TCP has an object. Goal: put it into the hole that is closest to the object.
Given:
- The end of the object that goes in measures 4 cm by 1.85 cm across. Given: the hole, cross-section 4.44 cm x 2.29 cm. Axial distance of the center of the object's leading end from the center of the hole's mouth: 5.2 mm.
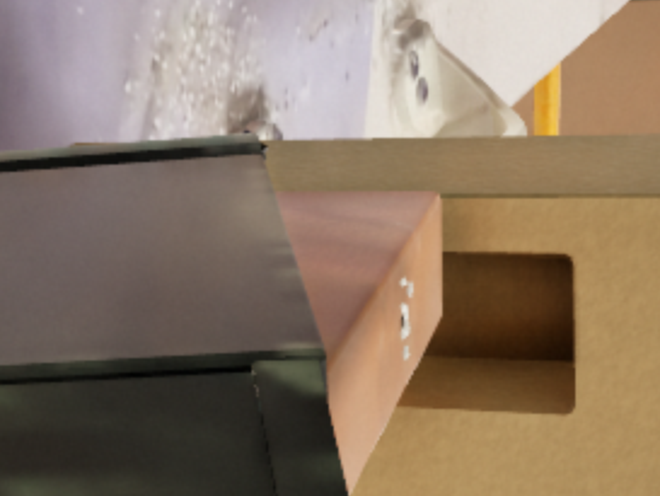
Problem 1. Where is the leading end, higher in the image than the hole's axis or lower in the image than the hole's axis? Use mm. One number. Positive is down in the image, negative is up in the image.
-10
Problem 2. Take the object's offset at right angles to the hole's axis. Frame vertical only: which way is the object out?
Toward the top
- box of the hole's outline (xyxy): [254, 249, 575, 415]
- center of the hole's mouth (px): [411, 330]
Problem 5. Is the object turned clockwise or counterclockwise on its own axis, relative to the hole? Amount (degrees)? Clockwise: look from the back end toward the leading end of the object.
clockwise, 1°
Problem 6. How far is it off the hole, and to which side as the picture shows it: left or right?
16 mm to the left
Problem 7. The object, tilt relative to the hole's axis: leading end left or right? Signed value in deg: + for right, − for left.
-6
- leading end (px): [295, 256]
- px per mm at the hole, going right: 7.1
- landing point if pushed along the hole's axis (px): [306, 247]
